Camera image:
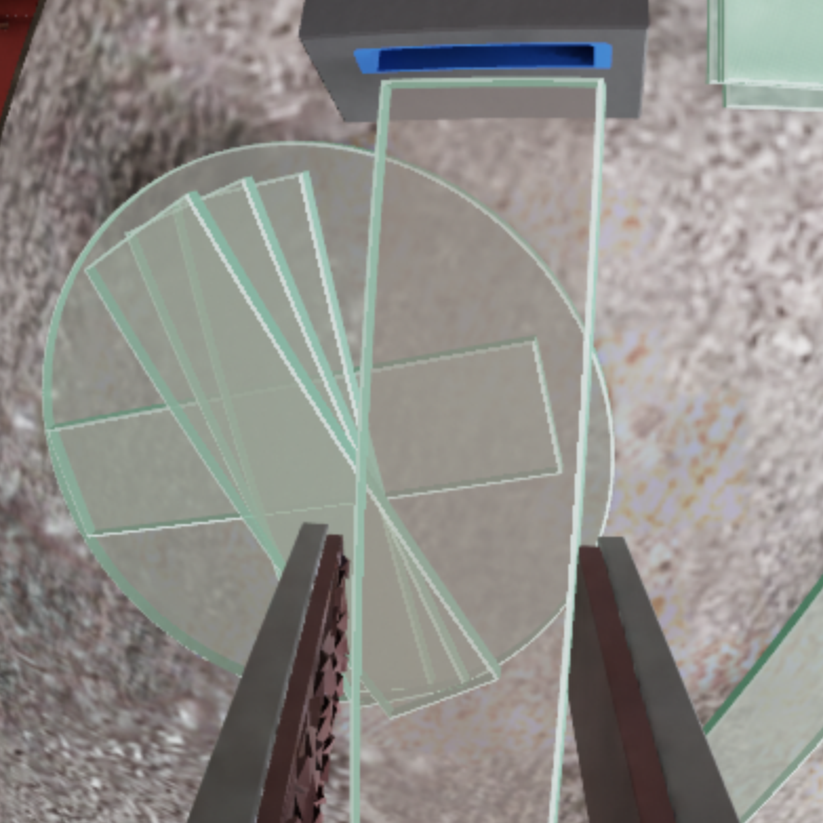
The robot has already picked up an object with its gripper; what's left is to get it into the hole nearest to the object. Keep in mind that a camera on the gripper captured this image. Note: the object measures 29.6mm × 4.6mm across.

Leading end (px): (492, 81)
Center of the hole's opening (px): (482, 56)
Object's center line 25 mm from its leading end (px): (480, 268)
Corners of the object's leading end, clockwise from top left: (380, 78), (602, 76), (605, 87), (391, 88)
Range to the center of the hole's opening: 12.2 cm
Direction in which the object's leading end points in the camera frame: [0.06, -1.00, -0.04]
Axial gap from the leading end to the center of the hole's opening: 5.1 mm
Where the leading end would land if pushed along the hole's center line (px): (493, 49)
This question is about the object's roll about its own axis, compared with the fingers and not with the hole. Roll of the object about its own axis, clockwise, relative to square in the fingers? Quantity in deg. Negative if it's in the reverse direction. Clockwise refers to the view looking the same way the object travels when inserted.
-15
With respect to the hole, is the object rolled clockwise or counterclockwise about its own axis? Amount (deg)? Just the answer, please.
5° counterclockwise
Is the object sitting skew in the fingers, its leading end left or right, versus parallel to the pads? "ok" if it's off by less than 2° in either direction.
ok
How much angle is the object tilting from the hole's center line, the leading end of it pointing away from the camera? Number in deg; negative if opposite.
-14
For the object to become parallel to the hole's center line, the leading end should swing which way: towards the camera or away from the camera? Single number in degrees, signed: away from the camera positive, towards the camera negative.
14
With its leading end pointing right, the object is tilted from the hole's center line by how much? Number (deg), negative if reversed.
1
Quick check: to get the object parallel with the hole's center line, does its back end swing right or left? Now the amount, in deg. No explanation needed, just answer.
1° right
